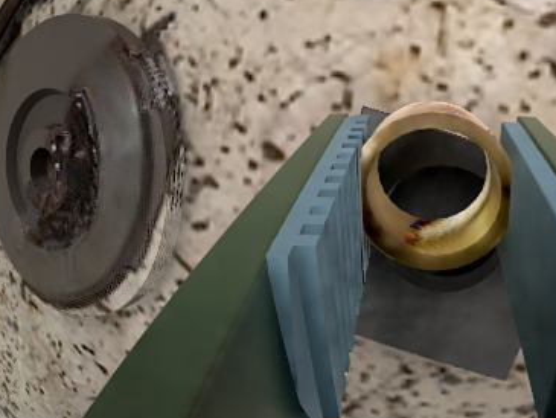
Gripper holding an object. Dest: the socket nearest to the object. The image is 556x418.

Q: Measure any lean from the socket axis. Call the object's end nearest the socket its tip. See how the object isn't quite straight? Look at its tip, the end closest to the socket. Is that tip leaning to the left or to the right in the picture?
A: Left

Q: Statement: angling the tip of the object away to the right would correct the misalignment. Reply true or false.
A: true

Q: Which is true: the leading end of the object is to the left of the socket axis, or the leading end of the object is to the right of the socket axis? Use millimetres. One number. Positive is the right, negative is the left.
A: -1.7

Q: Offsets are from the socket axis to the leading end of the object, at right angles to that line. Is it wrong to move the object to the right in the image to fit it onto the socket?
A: No

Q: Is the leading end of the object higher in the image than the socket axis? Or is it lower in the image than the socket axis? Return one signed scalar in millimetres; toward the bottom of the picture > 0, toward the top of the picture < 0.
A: -13.5

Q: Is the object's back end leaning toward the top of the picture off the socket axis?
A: No

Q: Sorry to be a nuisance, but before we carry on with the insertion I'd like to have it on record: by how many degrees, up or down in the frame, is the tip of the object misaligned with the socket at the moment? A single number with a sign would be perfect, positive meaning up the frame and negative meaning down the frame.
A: +7.7°

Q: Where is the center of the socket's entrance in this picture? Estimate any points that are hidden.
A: [442, 231]

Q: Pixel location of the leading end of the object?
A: [432, 168]

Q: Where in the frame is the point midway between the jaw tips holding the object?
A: [431, 179]

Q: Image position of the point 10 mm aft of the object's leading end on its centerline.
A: [433, 182]

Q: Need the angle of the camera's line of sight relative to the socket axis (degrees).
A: 13.3

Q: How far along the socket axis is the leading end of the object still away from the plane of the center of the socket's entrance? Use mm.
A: Can't tell exactly from nearly end-on: roughly 1 to 12 mm. A side view would settle it.

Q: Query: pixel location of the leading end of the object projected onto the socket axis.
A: [440, 238]

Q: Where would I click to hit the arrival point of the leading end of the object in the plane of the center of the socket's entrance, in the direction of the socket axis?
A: [434, 165]
